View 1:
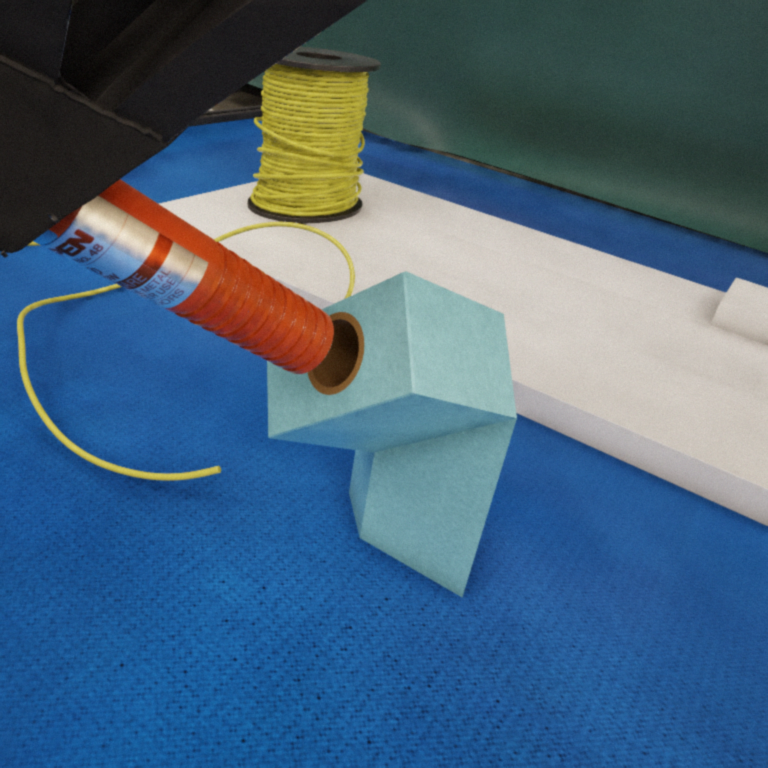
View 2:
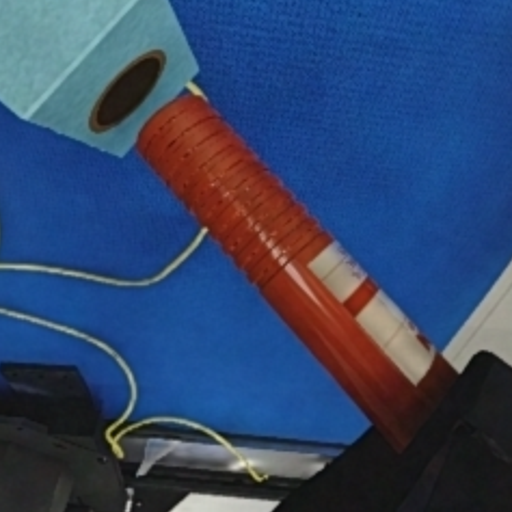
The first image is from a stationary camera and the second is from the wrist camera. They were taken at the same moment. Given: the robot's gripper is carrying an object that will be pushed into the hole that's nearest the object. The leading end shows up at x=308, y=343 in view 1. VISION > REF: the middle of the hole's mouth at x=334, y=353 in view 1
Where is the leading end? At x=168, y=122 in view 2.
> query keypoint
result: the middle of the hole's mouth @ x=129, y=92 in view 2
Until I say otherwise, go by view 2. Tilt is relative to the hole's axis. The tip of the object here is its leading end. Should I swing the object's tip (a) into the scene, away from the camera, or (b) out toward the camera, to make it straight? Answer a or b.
b

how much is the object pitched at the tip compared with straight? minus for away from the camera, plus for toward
-8°

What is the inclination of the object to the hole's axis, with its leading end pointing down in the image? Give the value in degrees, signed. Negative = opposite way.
-8

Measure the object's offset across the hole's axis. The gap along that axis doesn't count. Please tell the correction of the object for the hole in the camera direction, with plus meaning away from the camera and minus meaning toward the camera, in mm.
+2.4 mm

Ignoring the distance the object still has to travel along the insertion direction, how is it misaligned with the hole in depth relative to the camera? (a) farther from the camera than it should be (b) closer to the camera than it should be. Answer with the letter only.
b
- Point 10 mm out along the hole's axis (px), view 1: x=304, y=345
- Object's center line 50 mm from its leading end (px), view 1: x=134, y=242
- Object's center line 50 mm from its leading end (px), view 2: x=343, y=316
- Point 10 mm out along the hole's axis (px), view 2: x=166, y=123
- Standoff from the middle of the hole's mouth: 10.8 mm
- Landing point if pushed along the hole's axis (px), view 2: x=127, y=87
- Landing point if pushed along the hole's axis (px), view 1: x=340, y=351

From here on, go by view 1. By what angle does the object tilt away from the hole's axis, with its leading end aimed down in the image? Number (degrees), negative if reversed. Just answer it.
+11
